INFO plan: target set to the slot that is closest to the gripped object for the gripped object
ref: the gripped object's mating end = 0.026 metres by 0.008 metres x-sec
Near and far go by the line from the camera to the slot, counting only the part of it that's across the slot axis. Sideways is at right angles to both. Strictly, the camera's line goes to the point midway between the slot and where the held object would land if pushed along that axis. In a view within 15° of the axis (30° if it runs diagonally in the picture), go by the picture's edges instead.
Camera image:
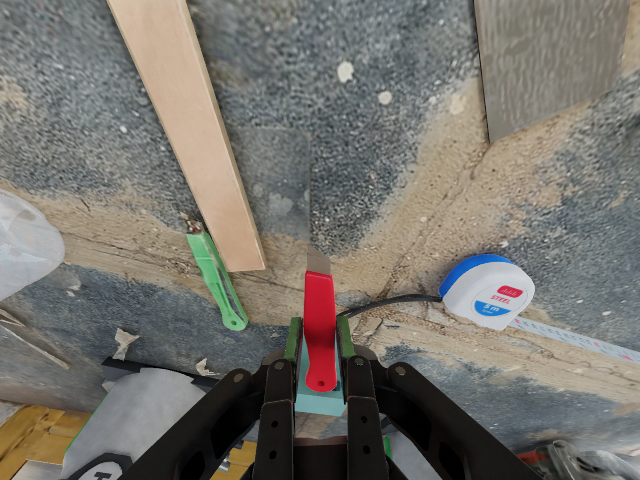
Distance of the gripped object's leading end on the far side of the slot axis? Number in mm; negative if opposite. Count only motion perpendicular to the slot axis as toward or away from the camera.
-11.6

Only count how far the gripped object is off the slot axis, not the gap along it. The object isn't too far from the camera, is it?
No, it isn't.

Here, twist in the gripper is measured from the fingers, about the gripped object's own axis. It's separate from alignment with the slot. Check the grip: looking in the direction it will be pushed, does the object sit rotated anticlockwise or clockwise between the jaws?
It sits rotated clockwise between the jaws.

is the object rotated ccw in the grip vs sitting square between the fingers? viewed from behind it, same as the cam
no

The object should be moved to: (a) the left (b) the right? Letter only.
b

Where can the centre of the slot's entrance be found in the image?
[326, 384]

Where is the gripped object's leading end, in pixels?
[321, 388]

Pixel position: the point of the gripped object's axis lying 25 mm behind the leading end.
[320, 370]

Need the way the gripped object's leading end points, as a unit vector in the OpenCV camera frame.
[0.02, 0.89, 0.46]

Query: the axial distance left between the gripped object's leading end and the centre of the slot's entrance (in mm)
13.1

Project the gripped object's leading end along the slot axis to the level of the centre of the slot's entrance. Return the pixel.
[318, 395]

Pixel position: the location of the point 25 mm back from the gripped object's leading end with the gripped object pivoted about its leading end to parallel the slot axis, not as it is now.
[327, 373]
